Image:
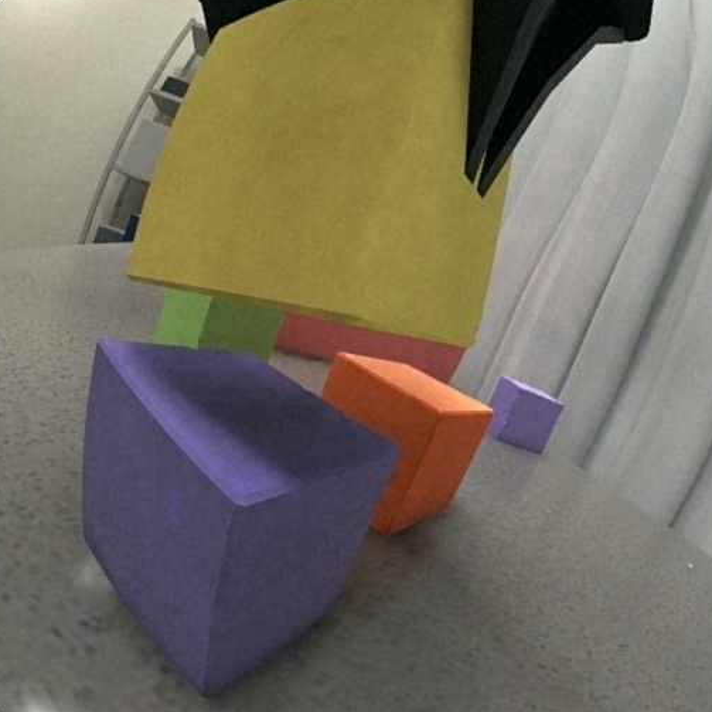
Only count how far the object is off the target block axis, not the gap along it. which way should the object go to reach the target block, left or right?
left
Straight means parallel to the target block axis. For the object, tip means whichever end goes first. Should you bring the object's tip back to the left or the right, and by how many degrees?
The left, 10°
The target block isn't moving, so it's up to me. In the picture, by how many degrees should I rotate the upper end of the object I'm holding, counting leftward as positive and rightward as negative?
-10°
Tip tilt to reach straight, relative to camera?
7° away from the camera.
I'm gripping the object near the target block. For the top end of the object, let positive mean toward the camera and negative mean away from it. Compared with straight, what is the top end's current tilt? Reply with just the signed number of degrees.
-7
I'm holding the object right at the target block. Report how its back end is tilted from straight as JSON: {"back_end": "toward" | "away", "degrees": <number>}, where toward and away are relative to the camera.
{"back_end": "away", "degrees": 7}
